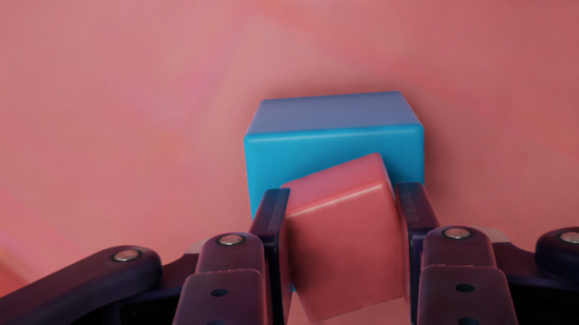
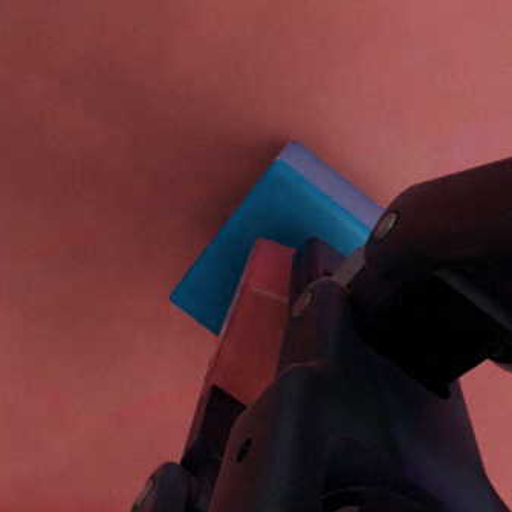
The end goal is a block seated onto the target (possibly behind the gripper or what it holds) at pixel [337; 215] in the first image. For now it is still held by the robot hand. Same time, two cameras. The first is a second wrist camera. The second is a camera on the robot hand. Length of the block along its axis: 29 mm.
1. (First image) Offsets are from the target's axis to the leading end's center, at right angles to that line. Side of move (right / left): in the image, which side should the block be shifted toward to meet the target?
Left
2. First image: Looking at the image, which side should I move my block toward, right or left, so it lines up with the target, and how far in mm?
Left, 2.5 mm
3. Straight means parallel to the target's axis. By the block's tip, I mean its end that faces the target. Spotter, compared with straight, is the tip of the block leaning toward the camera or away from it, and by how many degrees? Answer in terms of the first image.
Away from the camera, 4°
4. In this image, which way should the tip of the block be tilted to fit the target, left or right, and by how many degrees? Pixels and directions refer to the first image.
Left, 2 degrees
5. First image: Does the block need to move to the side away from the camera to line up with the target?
Yes
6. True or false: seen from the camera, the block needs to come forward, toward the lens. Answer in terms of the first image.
False
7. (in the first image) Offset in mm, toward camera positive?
1.2 mm
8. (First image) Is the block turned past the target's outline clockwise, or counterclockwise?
counterclockwise
